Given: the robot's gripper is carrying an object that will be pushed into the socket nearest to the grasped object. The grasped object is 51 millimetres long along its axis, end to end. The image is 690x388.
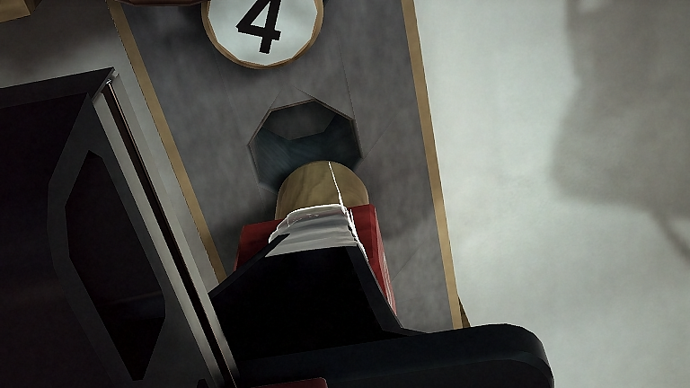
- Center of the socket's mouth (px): x=305, y=153
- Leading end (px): x=323, y=194
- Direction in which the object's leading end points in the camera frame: [-0.01, -0.54, 0.84]
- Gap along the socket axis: 2 mm
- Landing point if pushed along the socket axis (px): x=322, y=189
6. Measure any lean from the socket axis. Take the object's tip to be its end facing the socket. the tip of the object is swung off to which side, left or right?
right
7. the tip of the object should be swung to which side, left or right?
left
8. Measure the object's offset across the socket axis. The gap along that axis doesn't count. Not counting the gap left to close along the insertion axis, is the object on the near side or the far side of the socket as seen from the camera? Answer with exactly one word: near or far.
far
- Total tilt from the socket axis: 7 degrees
